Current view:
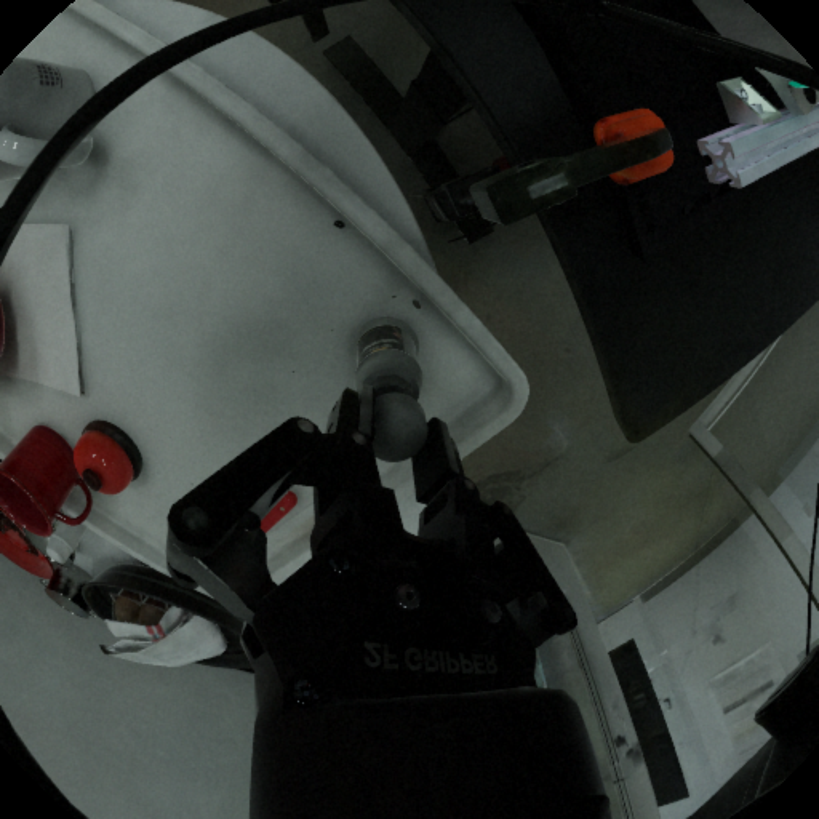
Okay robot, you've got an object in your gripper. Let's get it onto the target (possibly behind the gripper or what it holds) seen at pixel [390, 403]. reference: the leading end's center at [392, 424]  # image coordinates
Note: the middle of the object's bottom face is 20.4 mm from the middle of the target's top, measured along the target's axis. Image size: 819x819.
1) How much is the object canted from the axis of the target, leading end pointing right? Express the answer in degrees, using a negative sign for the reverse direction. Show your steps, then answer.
Leading end at [392, 424]
10 mm back along its center line: [395, 434]
If it were straight, that would be at [393, 438]
The difference has a component of 2.4 px right
At about 2.31 px/mm, that's 2.4 / 2.31 = 1.0 mm
Its back end leans asin(1.0 / 10) = 6° that way, so its leading end points left
Final answer: -6

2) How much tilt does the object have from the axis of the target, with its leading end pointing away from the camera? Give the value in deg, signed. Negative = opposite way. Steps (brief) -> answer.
If it were straight, the object would be seen about 37° from end-on
It's seen about 27° from end-on
Its back end leans 37 - 27 = 10° closer to the camera, so its leading end points farther from the camera
Final answer: 10
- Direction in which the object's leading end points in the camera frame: [-0.19, -0.40, 0.90]
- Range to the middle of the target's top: 18.4 cm
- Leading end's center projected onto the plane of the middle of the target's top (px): [390, 400]
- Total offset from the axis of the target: 1.8 mm
